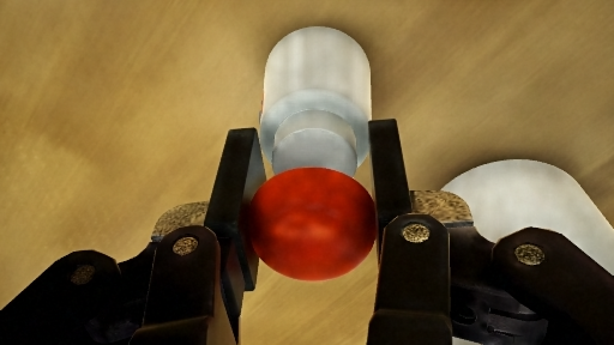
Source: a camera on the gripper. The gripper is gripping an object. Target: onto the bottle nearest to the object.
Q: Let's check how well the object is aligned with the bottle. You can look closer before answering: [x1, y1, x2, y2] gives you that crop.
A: [180, 70, 410, 300]
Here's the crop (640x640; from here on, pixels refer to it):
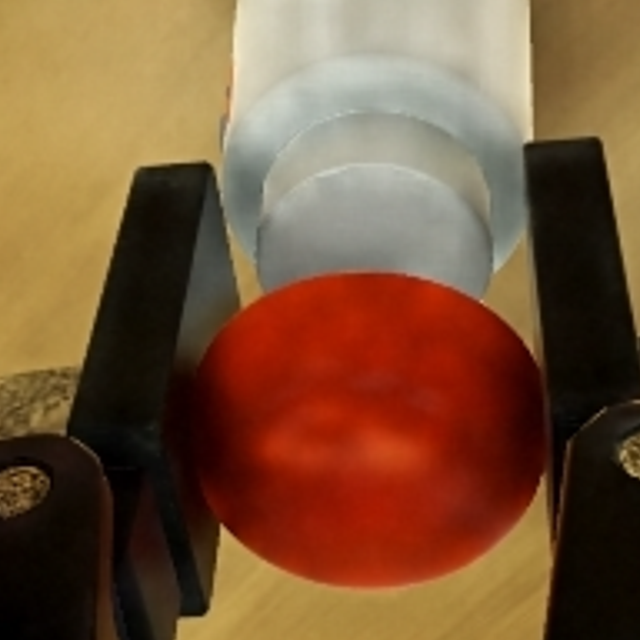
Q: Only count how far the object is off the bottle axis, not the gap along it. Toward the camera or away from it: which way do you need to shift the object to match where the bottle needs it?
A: Toward
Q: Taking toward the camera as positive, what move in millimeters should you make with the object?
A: 2 mm
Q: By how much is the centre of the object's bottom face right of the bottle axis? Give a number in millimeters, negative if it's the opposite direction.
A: 0
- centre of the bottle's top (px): (373, 268)
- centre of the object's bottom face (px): (369, 407)
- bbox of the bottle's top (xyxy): [255, 168, 491, 359]
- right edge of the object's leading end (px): (546, 414)
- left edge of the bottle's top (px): (252, 263)
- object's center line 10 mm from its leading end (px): (365, 493)
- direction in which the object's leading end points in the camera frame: [0.04, -0.62, 0.79]
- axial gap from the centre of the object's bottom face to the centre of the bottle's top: 16 mm
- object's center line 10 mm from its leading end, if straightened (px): (366, 492)
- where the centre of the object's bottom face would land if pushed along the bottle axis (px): (373, 289)
